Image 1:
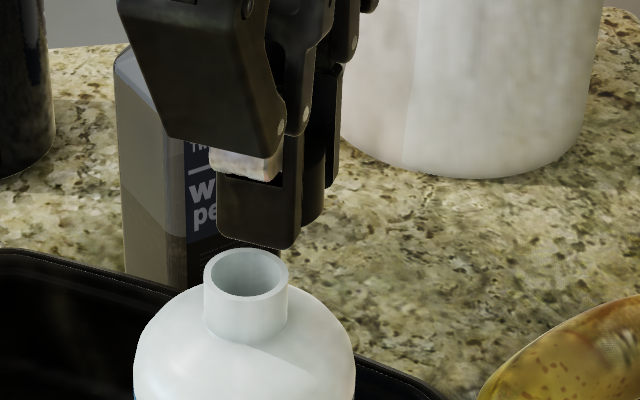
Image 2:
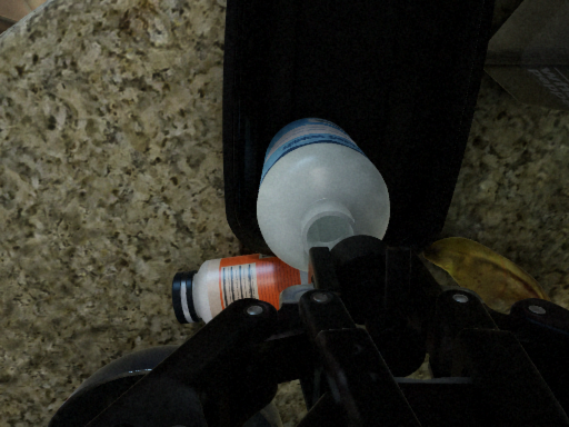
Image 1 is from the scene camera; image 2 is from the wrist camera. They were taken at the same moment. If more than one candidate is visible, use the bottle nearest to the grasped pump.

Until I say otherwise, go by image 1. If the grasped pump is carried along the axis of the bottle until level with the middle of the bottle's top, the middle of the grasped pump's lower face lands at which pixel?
[273, 257]

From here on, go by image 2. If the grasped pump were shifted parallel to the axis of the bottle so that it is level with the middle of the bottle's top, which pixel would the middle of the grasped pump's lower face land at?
[352, 248]

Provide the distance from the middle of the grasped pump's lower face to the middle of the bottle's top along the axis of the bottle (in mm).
19

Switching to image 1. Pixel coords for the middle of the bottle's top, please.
[246, 273]

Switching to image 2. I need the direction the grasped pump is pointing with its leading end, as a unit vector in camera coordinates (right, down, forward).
[-0.02, -0.30, 0.95]

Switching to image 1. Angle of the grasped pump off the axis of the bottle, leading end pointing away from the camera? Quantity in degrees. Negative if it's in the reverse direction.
-0.9

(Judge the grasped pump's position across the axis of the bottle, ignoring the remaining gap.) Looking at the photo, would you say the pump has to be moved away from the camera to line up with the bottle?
No

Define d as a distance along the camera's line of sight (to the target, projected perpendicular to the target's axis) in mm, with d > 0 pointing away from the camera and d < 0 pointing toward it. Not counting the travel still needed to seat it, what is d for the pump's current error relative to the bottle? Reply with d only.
7

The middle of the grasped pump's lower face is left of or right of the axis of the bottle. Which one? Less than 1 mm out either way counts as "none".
Right

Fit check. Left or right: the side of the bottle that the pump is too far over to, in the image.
Right

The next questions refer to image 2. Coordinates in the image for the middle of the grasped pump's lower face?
[359, 268]

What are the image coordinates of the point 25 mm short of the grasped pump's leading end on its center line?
[373, 299]

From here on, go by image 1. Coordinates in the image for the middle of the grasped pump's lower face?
[274, 204]

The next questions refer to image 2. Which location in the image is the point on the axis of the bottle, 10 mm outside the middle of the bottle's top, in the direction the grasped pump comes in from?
[332, 247]

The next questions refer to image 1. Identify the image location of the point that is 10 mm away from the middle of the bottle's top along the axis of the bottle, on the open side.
[246, 245]

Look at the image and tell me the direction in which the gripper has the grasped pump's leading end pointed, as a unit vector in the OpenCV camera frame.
[-0.02, 0.82, 0.57]

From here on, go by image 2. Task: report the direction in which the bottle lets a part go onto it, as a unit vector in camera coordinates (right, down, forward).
[-0.01, -0.32, 0.95]

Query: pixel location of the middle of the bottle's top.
[330, 237]
